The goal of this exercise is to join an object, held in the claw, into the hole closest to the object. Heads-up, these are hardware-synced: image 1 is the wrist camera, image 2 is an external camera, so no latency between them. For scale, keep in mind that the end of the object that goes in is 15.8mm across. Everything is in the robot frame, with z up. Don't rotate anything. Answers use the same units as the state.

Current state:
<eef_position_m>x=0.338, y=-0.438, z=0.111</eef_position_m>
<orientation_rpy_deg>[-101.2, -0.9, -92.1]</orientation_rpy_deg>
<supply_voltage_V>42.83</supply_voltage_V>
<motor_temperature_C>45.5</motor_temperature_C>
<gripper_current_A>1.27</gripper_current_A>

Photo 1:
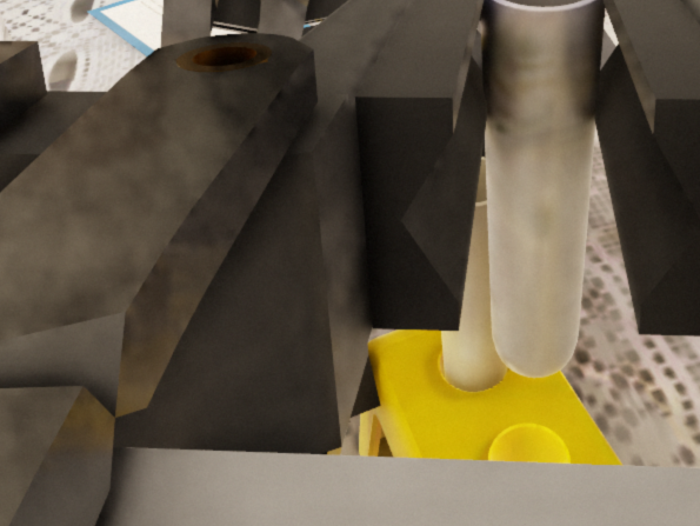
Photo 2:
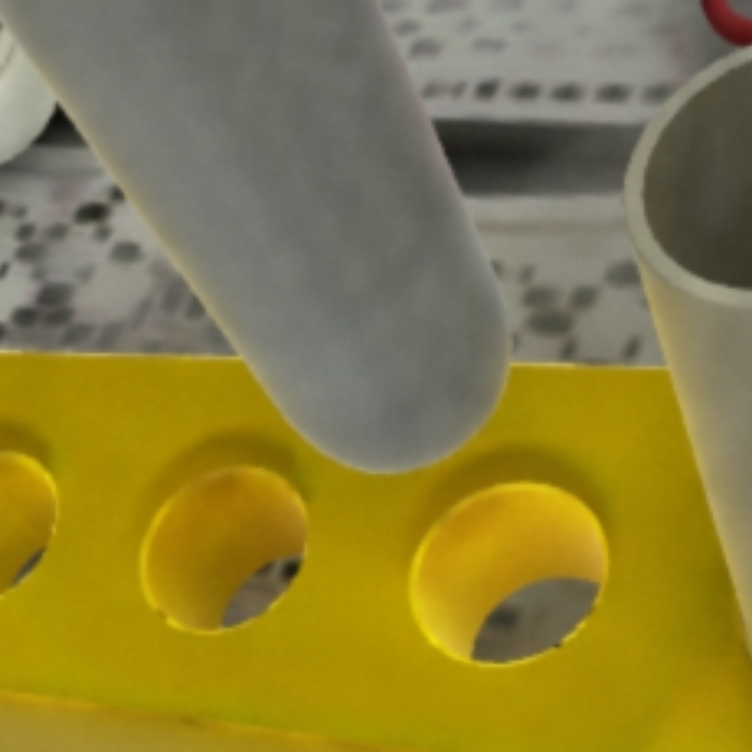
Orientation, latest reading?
[-101.2, -0.9, -92.1]
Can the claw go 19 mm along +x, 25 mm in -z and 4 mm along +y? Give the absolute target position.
x=0.357, y=-0.434, z=0.086
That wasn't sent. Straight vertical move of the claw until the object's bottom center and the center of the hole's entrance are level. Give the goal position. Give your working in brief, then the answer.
Now at x=0.338, y=-0.438, z=0.111
Move by x=0.000, y=0.000, z=-0.031
x: 0.338 + 0.000 = 0.338
y: -0.438 + 0.000 = -0.438
z: 0.111 - 0.031 = 0.080
So: x=0.338, y=-0.438, z=0.080
